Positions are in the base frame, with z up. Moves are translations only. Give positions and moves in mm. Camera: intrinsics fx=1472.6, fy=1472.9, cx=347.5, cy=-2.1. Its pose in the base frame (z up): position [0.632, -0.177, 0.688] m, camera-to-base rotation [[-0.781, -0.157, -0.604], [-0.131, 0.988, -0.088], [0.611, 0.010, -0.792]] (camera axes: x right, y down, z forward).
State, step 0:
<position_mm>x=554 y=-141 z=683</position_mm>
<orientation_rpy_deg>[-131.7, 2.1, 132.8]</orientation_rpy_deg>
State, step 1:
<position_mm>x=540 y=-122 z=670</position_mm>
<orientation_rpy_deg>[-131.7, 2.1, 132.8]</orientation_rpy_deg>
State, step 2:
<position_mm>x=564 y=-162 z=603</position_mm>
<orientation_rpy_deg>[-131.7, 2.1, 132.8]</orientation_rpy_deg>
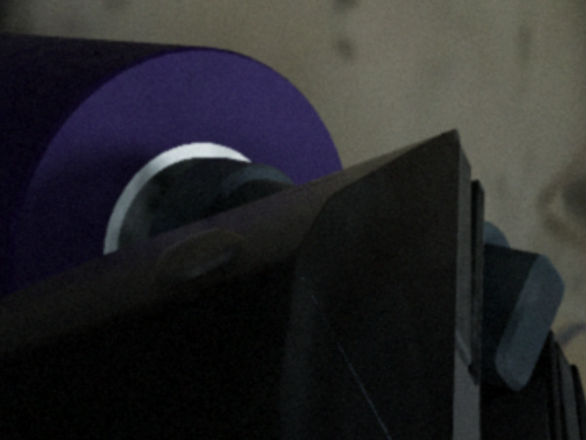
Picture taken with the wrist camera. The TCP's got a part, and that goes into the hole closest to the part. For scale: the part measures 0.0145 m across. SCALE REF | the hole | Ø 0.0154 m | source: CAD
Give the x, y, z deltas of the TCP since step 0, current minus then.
x=10 y=-21 z=-80

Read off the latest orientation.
[-131.7, 2.1, 132.8]

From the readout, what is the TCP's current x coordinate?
564

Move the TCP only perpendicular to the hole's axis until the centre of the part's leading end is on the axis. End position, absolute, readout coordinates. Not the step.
x=561 y=-161 z=603
